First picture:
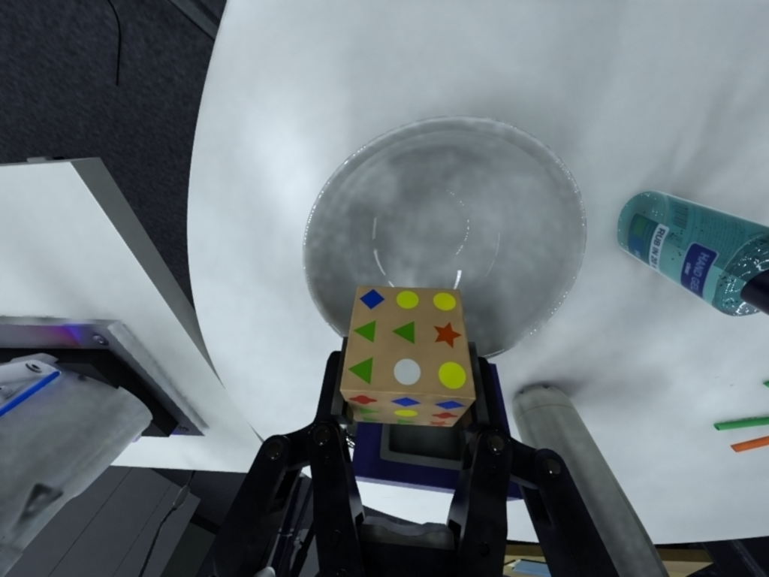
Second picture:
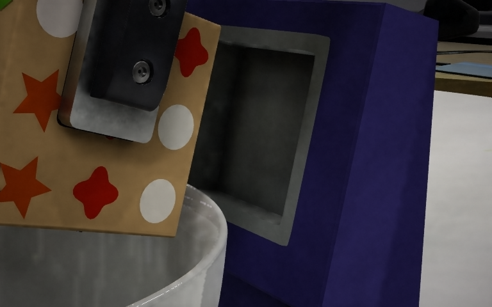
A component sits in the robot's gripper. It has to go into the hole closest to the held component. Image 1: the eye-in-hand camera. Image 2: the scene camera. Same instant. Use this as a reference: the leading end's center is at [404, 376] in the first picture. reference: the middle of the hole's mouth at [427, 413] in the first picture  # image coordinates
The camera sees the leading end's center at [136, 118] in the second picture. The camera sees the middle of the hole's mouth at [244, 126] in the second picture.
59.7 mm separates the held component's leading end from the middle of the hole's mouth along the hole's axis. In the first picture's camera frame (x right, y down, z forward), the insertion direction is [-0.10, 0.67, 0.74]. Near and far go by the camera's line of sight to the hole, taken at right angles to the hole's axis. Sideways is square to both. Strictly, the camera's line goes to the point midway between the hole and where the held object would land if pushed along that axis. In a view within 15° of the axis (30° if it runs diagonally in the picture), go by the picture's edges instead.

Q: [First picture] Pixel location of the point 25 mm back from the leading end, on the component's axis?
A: [405, 359]
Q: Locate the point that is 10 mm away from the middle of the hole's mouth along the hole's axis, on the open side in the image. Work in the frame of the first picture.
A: [430, 409]
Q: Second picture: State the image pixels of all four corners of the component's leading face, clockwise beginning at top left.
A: [100, 18], [225, 26], [180, 238], [63, 195]
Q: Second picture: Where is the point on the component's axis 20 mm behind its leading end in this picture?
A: [75, 105]
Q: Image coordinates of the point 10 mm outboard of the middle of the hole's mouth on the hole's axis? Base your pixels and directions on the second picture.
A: [222, 122]
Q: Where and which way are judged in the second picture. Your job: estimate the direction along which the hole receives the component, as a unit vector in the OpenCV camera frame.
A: [0.77, 0.09, 0.63]
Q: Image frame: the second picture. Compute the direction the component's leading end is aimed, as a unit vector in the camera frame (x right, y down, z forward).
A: [0.67, 0.13, 0.73]
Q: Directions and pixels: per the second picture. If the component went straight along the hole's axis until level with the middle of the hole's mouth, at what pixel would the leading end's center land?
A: [296, 141]
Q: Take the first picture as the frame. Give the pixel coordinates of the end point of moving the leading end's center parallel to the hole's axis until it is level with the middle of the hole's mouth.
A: [392, 407]
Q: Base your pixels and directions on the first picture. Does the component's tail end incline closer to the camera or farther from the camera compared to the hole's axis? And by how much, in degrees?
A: 7° closer
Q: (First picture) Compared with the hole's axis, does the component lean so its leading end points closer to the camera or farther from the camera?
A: farther
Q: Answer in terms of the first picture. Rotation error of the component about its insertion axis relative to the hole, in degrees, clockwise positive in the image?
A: -3
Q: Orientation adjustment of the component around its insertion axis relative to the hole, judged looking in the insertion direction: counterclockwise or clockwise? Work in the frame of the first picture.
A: clockwise
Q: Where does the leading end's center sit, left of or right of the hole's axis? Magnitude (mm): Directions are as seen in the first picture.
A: 25.2 mm left
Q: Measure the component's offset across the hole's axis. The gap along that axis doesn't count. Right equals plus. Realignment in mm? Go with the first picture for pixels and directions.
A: 25.2 mm
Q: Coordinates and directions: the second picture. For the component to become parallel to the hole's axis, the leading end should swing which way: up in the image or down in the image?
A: up
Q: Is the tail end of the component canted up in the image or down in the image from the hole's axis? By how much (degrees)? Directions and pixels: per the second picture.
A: 3° up
